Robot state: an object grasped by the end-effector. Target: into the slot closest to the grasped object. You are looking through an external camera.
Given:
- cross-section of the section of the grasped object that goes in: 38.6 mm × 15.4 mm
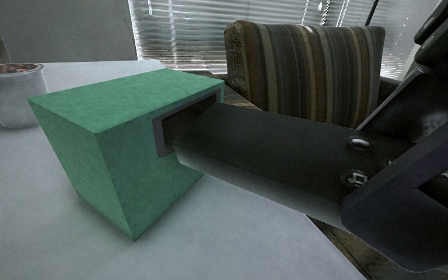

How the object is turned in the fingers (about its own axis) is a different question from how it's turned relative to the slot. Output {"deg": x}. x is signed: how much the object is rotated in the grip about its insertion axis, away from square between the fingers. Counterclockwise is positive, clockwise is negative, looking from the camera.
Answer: {"deg": 12}
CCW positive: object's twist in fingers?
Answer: +12°
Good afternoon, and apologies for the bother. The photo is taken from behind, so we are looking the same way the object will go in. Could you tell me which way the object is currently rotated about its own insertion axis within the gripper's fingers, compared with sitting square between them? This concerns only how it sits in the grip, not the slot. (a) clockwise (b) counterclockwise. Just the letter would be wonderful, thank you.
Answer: b
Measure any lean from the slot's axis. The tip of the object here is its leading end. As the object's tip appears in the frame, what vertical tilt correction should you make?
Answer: Tip tilted up
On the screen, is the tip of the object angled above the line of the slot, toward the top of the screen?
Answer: No
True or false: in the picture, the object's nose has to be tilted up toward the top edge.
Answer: True
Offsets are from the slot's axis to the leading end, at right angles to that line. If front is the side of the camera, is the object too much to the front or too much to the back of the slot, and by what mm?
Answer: Too much to the back, 5.7 mm.
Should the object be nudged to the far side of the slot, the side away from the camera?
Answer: No
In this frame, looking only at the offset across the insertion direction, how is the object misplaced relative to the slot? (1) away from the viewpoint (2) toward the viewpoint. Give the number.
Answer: 1
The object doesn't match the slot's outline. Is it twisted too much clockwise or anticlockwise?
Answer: anticlockwise
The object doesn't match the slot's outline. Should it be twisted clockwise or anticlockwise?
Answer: clockwise
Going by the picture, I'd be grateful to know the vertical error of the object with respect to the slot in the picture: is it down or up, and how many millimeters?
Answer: Down, 4.3 mm
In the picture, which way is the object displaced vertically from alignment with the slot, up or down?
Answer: Down
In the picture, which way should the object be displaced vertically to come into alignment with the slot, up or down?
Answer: Up
